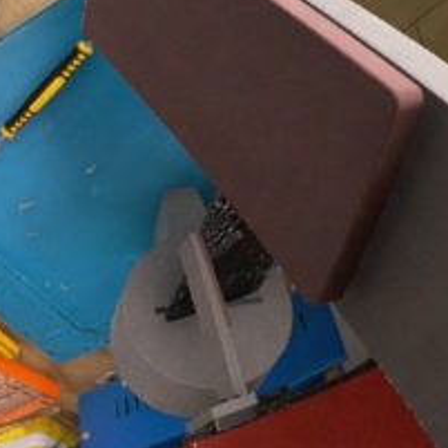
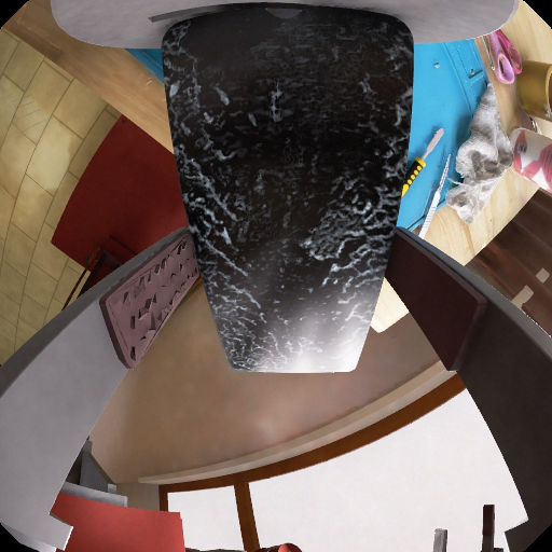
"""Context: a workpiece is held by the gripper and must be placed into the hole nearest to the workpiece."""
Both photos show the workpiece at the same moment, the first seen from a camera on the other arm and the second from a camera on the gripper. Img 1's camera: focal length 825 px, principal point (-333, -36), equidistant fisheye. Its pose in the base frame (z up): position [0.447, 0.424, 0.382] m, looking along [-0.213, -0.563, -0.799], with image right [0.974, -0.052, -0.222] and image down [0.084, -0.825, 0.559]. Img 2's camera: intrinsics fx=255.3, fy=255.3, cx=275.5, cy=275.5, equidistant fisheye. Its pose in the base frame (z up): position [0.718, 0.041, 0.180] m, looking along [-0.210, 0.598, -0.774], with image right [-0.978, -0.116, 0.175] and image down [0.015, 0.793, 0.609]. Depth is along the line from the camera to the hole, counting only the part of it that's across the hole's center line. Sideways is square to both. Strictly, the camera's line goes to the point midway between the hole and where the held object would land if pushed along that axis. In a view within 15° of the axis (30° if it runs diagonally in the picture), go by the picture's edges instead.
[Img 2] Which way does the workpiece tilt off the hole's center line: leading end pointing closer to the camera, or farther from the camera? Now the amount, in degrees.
Farther, 1°
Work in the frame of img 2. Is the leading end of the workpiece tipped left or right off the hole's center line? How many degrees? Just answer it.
0°
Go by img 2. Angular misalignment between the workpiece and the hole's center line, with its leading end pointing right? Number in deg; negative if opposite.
0
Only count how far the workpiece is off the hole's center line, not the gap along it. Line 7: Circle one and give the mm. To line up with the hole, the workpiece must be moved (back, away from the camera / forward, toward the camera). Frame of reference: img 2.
Back, away from the camera, 2.0 mm
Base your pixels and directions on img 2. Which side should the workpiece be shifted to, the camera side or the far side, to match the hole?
The far side, 2.0 mm.
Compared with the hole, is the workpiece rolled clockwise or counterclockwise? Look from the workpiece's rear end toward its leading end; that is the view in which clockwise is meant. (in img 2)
Counterclockwise
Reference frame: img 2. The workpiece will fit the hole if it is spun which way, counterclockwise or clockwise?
clockwise
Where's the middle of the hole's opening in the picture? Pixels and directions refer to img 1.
(209, 305)
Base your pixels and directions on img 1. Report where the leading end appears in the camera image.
(211, 307)
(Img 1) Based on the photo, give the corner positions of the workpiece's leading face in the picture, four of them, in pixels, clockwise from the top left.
(166, 320), (252, 290), (254, 293), (167, 323)
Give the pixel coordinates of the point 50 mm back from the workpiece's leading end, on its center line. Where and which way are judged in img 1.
(233, 261)
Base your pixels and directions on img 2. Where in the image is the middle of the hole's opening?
(286, 5)
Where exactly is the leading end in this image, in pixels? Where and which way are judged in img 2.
(285, 6)
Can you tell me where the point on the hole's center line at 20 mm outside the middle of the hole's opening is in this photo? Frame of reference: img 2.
(288, 64)
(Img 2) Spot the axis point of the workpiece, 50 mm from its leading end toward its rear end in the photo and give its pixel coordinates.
(291, 164)
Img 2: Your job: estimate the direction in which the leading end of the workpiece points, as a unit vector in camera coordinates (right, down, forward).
[-0.04, -0.79, -0.61]
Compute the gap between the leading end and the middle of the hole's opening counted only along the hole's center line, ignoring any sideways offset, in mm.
1.1 mm
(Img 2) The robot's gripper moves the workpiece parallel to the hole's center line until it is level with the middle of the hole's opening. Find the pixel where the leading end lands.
(285, 3)
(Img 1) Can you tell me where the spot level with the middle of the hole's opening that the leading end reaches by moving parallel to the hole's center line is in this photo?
(211, 308)
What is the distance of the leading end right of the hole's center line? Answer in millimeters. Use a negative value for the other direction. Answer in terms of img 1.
1.6
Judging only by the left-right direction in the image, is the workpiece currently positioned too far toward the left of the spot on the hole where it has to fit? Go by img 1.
No
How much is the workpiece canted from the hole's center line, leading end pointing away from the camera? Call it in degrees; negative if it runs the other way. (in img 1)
1
